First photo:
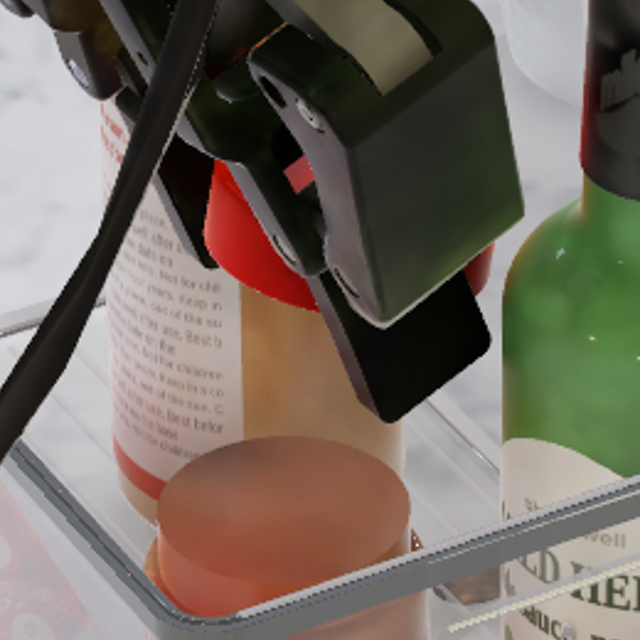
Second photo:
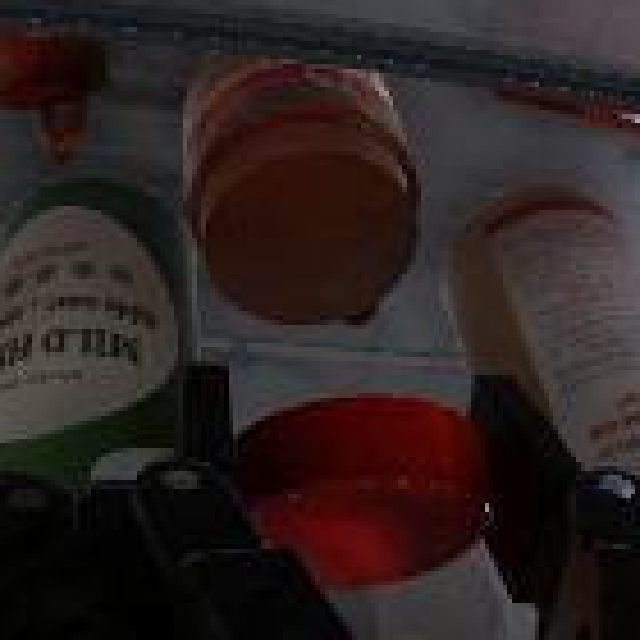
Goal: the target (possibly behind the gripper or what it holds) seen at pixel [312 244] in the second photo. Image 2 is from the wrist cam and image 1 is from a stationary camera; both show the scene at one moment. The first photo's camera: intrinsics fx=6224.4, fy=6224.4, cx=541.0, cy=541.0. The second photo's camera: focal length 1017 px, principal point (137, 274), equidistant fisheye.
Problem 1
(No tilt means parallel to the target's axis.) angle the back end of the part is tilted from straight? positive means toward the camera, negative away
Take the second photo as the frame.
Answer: -11°

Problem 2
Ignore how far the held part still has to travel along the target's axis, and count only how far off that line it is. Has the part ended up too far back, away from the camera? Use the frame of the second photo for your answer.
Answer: Yes

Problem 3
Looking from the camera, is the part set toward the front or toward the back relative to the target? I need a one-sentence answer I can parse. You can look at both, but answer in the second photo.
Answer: It is set toward the back.

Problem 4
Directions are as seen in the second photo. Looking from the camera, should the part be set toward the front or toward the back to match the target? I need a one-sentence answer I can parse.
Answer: It should be set toward the front.

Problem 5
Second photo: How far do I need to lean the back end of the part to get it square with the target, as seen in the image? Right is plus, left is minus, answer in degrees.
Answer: 3°

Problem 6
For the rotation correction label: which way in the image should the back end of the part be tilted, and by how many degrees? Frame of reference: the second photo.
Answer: Right, 3°
